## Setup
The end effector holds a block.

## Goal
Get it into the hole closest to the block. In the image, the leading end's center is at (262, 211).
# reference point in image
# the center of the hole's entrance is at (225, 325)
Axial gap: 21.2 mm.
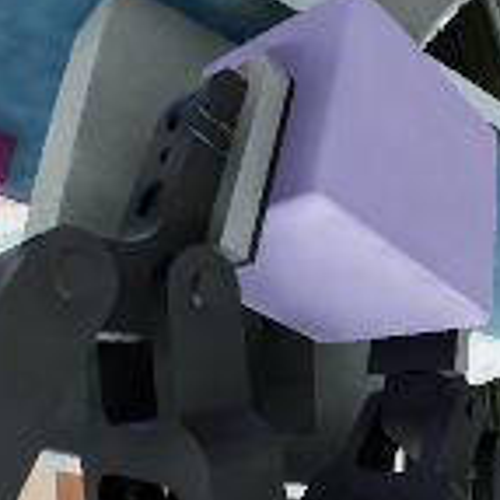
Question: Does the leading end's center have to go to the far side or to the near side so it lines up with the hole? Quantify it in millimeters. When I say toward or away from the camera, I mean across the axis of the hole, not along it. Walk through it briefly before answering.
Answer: Leading end at (262, 211), hole at (225, 325)
Gap along the axis ≈ 21.2 mm
Pushed straight in, it lands at (211, 244)
Its miss has a component of 26.3 px to the far side
Scale that way ≈ 3.07 px/mm
Offset = 26.3 / 3.07 = 8.6 mm
Answer: near side, 8.6 mm

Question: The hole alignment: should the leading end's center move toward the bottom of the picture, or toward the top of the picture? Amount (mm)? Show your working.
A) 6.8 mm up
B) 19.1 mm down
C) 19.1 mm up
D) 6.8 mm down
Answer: Leading end at (262, 211), hole at (225, 325)
Gap along the axis ≈ 21.2 mm
Pushed straight in, it lands at (211, 244)
Its miss has a component of 77.5 px toward the top of the picture
Scale that way ≈ 4.05 px/mm
Offset = 77.5 / 4.05 = 19.1 mm
Answer: B

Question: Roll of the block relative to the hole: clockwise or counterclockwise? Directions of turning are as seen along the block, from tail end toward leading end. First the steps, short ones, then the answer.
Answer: Across its leading end, its midline runs from (240, 304) to (282, 131)
Matched to the hole, that would run from (249, 308) to (274, 126)
So it's rolled about 6° clockwise
Answer: clockwise
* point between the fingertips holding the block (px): (347, 176)
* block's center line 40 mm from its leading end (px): (407, 167)
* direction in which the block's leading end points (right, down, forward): [-0.72, 0.25, 0.65]
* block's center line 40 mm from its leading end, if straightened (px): (392, 127)
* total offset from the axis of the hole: 21.0 mm
